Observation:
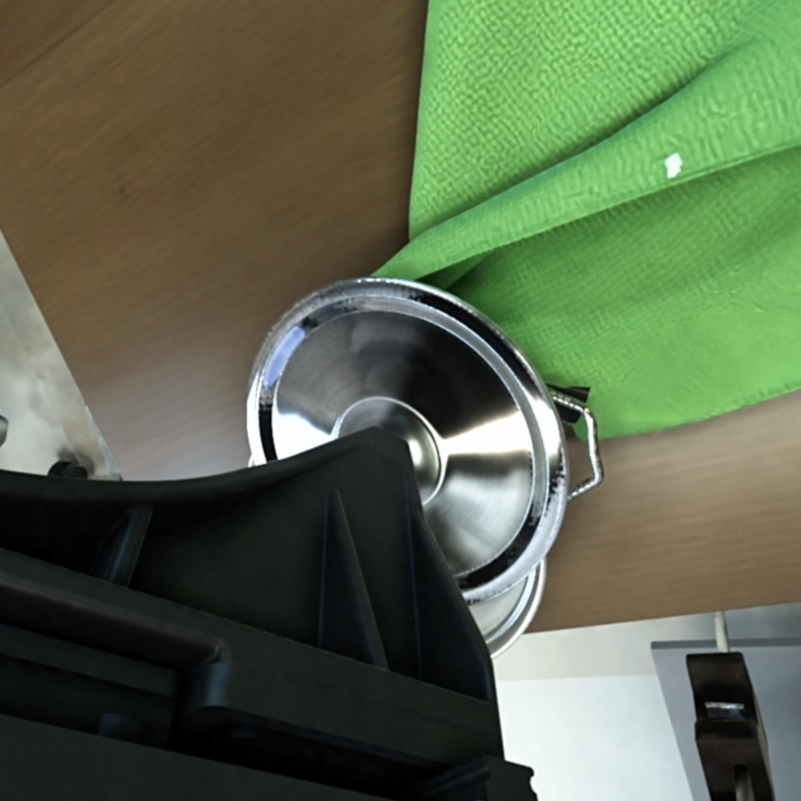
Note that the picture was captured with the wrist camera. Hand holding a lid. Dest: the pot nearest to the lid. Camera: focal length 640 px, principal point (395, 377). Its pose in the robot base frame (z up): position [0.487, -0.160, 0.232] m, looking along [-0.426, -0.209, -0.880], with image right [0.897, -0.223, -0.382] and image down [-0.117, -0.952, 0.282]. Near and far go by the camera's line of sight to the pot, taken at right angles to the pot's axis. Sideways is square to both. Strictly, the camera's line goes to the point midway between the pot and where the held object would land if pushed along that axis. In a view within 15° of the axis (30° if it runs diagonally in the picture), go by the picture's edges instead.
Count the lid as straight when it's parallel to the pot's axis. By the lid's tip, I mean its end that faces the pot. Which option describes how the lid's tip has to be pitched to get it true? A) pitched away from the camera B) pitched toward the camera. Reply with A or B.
A
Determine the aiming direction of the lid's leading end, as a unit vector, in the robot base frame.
[0.07, 0.01, -1.00]
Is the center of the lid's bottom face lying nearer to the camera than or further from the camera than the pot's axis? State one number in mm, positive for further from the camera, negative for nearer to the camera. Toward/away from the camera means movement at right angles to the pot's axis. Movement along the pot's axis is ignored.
-28.1
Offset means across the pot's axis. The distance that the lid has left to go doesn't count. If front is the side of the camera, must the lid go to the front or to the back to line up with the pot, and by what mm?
To the back, 28.1 mm.
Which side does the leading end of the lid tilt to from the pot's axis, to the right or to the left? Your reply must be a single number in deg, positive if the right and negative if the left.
2
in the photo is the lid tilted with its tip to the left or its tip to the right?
right
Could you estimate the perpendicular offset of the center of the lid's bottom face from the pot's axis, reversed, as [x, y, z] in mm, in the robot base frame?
[-12.7, -28.8, 0.0]
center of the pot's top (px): (381, 535)
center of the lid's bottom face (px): (392, 450)
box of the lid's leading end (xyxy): [250, 276, 569, 604]
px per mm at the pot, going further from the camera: 2.6
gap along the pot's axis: 4.6 mm
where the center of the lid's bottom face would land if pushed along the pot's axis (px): (398, 444)
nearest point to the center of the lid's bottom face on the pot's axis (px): (375, 543)
